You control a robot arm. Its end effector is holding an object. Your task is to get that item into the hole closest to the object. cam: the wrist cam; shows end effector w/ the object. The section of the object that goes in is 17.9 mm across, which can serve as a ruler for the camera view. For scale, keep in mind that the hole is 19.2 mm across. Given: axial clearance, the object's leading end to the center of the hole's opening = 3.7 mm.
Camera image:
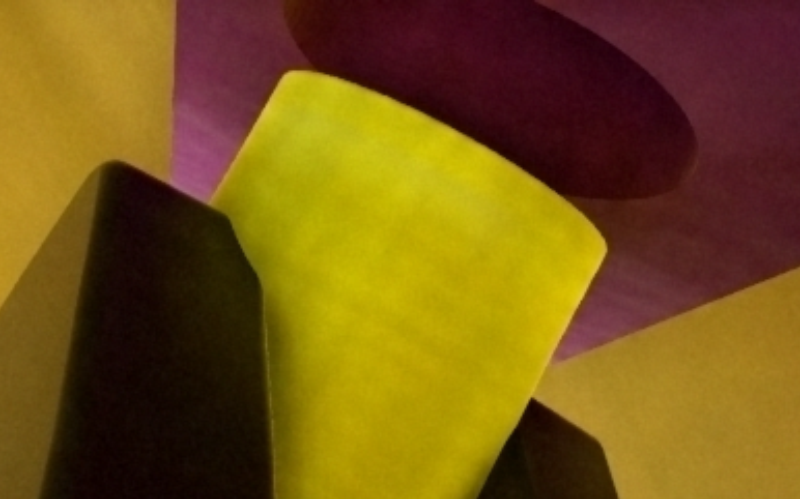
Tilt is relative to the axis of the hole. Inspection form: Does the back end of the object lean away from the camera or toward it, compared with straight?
The back end leans 9° away from the camera.
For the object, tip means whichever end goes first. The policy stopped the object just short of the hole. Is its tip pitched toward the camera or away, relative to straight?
Its tip is pitched toward the camera.
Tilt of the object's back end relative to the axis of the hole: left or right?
Left
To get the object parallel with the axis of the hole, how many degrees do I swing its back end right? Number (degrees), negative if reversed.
+5
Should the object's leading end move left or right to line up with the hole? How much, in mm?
Right, 0.3 mm
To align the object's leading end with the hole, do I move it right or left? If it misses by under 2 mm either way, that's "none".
none
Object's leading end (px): (443, 164)
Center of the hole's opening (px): (483, 92)
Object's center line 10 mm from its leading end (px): (332, 365)
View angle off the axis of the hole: 68°
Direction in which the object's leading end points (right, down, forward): [0.48, -0.87, -0.05]
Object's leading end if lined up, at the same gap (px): (450, 165)
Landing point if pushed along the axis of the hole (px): (477, 91)
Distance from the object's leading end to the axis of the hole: 0.3 mm
